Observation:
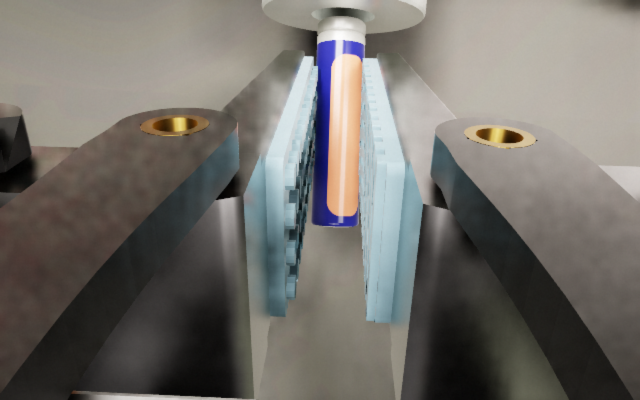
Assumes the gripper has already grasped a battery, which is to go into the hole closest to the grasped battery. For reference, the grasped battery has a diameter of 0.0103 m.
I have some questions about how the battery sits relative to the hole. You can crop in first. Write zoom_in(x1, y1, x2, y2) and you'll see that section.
zoom_in(210, 0, 430, 220)
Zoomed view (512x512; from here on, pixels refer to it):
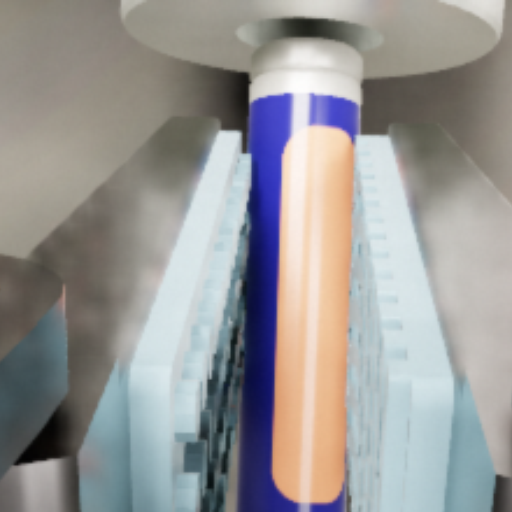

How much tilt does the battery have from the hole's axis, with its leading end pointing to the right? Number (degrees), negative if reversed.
-1

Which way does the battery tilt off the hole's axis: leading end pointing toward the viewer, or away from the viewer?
Away

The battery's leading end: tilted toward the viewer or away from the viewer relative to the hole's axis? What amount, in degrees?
4 degrees away
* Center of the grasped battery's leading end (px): (307, 42)
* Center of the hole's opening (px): (309, 37)
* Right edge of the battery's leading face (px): (362, 44)
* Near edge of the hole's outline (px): (310, 17)
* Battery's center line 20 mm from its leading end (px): (299, 261)
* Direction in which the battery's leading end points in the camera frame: [0.03, -1.00, -0.03]

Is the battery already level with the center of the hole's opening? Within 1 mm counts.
Yes
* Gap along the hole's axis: 0.5 mm
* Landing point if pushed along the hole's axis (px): (307, 37)
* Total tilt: 4 degrees
